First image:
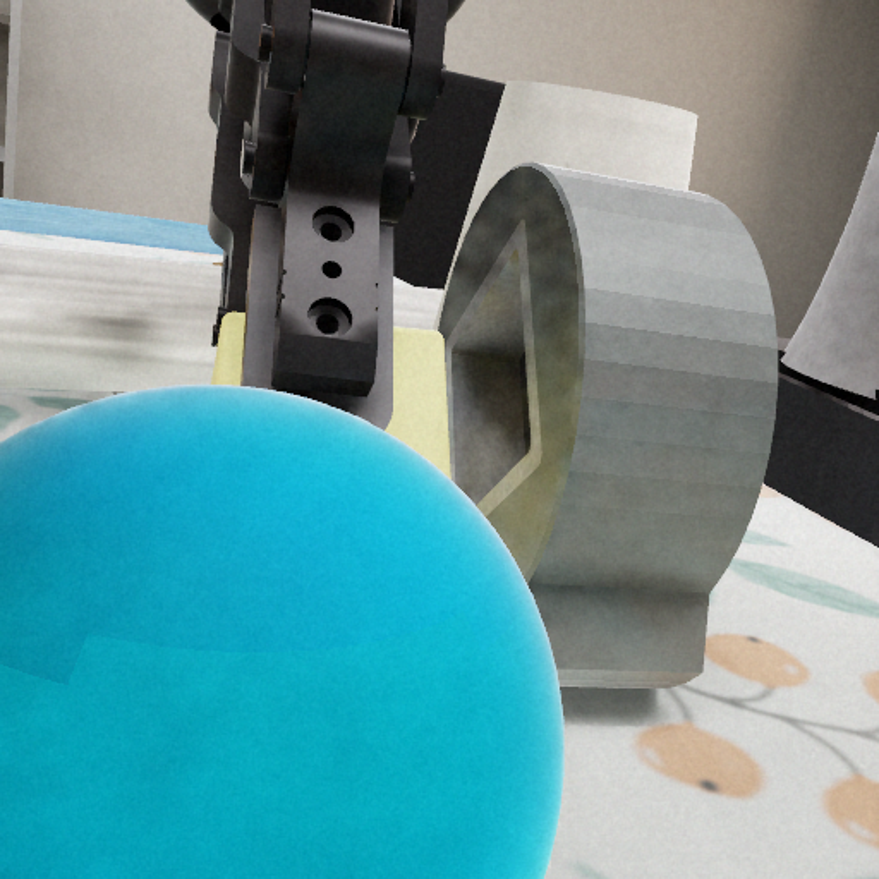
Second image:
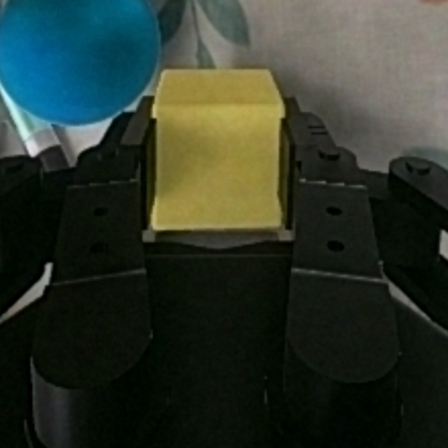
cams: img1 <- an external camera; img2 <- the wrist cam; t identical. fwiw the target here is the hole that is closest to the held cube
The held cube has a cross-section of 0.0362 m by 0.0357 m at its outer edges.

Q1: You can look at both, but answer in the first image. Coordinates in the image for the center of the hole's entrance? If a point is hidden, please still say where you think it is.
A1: (485, 392)
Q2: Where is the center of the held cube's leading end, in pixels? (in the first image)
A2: (419, 472)
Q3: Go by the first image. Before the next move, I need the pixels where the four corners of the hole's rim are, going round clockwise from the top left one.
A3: (517, 245), (531, 449), (456, 525), (450, 350)
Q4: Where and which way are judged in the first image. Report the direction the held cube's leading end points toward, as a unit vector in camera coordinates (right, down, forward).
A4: [0.96, 0.09, 0.28]
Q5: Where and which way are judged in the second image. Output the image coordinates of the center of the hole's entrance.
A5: (216, 272)
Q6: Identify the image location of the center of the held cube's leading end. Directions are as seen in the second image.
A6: (215, 196)
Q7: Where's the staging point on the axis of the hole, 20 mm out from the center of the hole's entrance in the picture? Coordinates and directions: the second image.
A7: (217, 206)
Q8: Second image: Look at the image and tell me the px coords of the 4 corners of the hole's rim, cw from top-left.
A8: (156, 230), (277, 230), (294, 326), (134, 327)
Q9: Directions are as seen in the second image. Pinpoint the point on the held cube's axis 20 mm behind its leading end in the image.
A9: (217, 135)
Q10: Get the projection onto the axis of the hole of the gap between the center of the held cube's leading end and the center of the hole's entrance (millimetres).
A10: 13.0
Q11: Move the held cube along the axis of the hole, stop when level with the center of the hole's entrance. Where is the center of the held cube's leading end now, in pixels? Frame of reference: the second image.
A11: (215, 235)
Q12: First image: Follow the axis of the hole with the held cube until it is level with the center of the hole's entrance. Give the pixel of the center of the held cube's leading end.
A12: (491, 478)
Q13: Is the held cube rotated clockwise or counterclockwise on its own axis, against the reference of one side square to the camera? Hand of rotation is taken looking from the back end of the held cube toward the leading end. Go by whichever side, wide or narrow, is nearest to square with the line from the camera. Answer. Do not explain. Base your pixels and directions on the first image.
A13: Counterclockwise
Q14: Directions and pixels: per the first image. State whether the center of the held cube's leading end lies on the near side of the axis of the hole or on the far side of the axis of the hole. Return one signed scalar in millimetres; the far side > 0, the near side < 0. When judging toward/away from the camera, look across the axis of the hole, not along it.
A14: -7.7
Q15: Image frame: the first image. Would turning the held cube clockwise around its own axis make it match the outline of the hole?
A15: Yes
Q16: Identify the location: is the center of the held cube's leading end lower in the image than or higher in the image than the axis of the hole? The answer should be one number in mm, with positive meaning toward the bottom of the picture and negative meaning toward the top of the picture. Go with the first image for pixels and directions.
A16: 15.1
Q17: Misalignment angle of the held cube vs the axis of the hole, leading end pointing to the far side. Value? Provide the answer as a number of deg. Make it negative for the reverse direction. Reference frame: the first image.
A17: 0
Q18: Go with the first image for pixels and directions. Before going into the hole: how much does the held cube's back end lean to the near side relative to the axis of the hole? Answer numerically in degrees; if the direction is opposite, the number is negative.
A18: 0
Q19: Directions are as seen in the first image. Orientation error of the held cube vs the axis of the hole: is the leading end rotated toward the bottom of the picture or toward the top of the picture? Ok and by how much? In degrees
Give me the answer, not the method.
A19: 0 degrees
